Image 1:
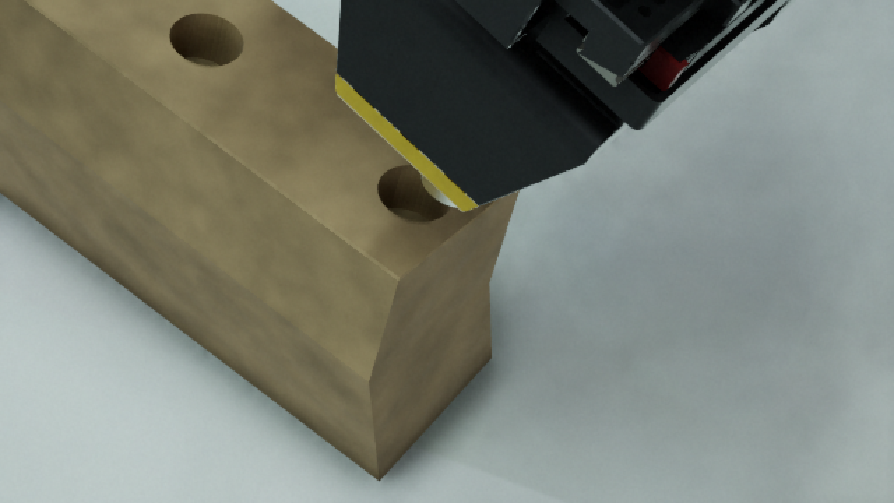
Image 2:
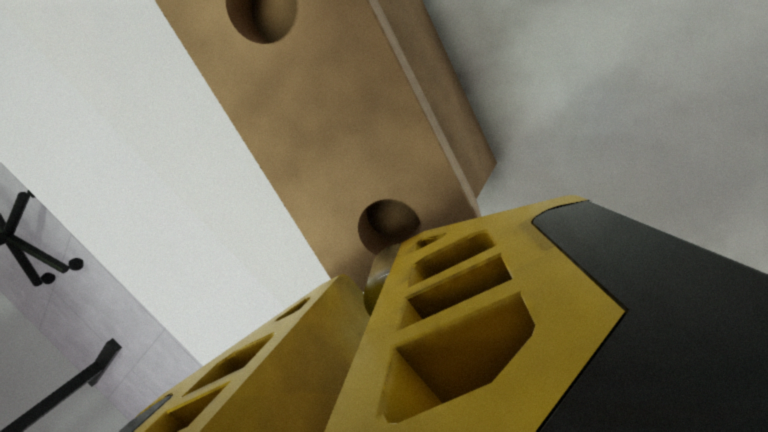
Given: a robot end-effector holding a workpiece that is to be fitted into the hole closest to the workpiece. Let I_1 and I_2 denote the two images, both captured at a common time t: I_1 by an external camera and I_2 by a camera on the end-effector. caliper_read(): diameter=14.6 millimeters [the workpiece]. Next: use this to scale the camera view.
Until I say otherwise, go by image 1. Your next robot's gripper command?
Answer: Shift the workpiece 0.7 cm left and 0.3 cm away from the camera. Then slide it straight in.
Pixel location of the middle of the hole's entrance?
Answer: (415, 193)
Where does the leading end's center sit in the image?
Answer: (456, 182)
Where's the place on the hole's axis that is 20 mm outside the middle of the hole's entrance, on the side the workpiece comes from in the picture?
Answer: (435, 124)
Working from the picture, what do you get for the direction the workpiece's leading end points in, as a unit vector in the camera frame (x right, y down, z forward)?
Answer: [-0.21, 0.67, 0.71]
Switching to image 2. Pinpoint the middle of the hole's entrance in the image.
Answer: (389, 229)
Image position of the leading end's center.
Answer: (404, 271)
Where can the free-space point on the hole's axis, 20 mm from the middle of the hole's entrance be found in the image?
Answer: (378, 267)
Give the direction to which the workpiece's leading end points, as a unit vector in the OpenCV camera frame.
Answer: [0.11, -0.33, 0.94]
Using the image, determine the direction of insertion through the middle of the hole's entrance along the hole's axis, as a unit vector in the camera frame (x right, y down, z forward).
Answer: [0.12, -0.34, 0.93]
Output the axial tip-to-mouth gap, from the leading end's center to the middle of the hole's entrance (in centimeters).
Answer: 0.9 cm
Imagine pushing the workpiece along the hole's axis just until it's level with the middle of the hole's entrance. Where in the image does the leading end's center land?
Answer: (406, 254)
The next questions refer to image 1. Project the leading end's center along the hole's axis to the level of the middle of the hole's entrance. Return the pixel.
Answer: (447, 213)
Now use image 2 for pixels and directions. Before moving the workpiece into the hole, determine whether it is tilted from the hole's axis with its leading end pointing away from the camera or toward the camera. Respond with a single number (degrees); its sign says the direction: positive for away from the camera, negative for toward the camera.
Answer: 0
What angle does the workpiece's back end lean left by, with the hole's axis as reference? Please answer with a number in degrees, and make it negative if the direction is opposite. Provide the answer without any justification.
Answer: 0
